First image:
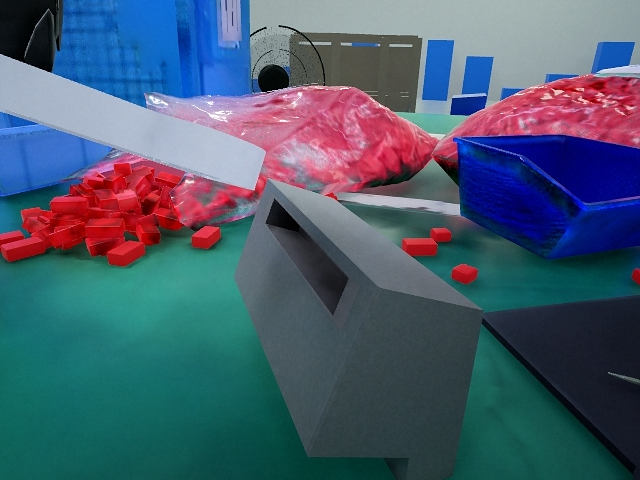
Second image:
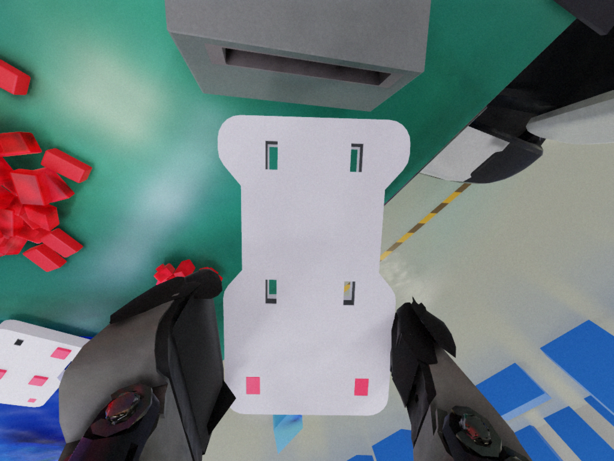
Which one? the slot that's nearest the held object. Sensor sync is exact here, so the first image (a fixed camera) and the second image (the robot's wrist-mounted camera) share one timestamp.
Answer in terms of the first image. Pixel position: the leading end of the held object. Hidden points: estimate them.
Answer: (232, 168)
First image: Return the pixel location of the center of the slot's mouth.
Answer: (297, 244)
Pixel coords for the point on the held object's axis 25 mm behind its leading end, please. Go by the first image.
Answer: (145, 138)
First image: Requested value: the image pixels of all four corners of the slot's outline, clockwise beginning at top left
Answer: (274, 198), (348, 278), (333, 315), (265, 223)
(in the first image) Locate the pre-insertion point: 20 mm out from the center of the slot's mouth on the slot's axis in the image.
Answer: (240, 230)
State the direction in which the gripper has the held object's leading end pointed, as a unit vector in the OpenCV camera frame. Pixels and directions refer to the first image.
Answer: [0.86, 0.25, 0.44]
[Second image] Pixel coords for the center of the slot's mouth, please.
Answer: (310, 69)
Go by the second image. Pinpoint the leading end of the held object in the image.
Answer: (314, 122)
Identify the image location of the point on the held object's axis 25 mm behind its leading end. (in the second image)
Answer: (312, 187)
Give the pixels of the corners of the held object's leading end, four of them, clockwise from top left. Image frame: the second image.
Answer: (227, 114), (402, 120), (391, 128), (235, 123)
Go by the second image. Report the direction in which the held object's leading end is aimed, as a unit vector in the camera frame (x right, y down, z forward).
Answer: [0.03, -0.99, -0.13]
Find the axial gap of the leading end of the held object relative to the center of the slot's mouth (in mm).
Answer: 27.7
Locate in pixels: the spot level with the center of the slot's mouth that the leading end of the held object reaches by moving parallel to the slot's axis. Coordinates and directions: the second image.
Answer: (316, 41)
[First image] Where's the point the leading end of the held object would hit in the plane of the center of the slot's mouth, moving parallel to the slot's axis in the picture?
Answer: (314, 193)
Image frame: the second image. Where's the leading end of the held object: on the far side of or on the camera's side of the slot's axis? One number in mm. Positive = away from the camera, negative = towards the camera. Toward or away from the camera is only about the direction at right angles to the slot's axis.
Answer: -17.4
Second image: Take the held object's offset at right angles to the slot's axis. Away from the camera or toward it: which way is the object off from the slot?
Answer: toward
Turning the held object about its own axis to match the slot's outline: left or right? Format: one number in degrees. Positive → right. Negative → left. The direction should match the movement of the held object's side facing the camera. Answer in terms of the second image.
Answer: 12
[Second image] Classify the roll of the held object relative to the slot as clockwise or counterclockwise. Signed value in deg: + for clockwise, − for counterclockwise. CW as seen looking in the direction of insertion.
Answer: -12
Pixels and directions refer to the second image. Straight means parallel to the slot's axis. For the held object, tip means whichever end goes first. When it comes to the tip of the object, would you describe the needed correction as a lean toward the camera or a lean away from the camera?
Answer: Toward
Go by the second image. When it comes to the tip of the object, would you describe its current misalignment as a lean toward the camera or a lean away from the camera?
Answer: Away
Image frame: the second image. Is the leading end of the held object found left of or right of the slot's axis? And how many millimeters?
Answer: 2.1 mm right
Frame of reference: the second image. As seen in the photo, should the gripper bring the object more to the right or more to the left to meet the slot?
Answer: It should bring it more to the left.
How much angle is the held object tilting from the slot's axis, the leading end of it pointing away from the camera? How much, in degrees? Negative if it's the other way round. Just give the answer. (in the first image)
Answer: 0
